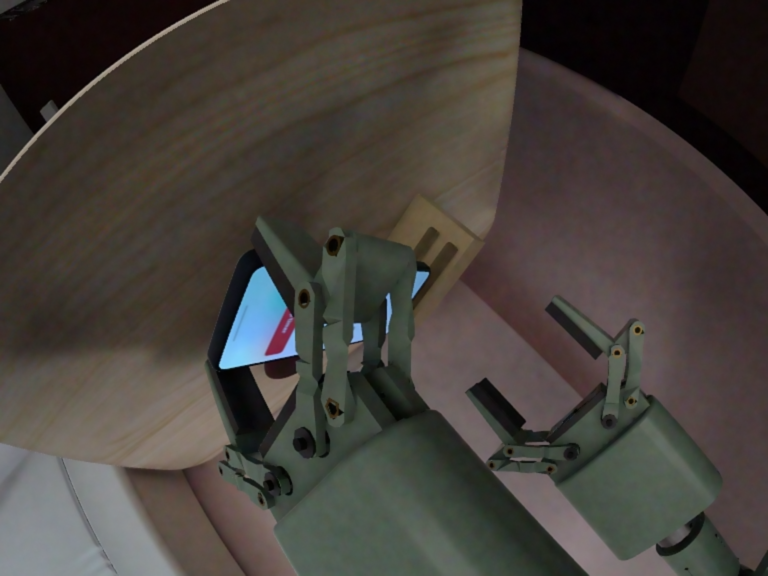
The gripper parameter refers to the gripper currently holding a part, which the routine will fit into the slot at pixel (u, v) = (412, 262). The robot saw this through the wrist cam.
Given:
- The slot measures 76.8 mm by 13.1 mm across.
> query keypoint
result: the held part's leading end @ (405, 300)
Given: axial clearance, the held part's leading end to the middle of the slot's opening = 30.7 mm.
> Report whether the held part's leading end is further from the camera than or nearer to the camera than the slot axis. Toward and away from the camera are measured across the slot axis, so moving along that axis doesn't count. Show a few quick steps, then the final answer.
Leading end at (405, 300), slot at (412, 262)
Gap along the axis ≈ 30.7 mm
Pushed straight in, it lands at (424, 298)
Its miss has a component of 12.3 px nearer to the camera
Scale that way ≈ 0.94 px/mm
Offset = 12.3 / 0.94 = 13.1 mm
Answer: nearer
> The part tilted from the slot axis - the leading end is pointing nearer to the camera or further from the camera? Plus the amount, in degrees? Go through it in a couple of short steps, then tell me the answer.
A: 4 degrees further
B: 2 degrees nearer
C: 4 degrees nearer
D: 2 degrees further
If it were straight, the part would be seen about 33° from end-on
It's seen about 31° from end-on
Its rear end leans 33 - 31 = 2° nearer to the camera, so its leading end points further from the camera
Answer: D
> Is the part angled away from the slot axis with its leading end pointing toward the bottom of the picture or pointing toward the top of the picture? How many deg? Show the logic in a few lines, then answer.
Leading end at (405, 300)
50 mm back along its center line: (368, 304)
If it were straight, that would be at (367, 303)
The difference has a component of 0.5 px toward the bottom of the picture
At about 1.41 px/mm, that's 0.5 / 1.41 = 0.4 mm
Its rear end leans asin(0.4 / 50) = 0° that way
Answer: 0 degrees
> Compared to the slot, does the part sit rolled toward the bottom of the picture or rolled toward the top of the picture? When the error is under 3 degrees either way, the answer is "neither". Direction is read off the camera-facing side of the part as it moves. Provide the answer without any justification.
neither
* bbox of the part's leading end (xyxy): [381, 264, 432, 333]
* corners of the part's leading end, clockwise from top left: (423, 264), (432, 272), (389, 333), (381, 325)
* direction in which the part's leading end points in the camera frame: [0.57, -0.02, 0.82]
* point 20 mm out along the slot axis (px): (400, 261)
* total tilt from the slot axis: 2 degrees
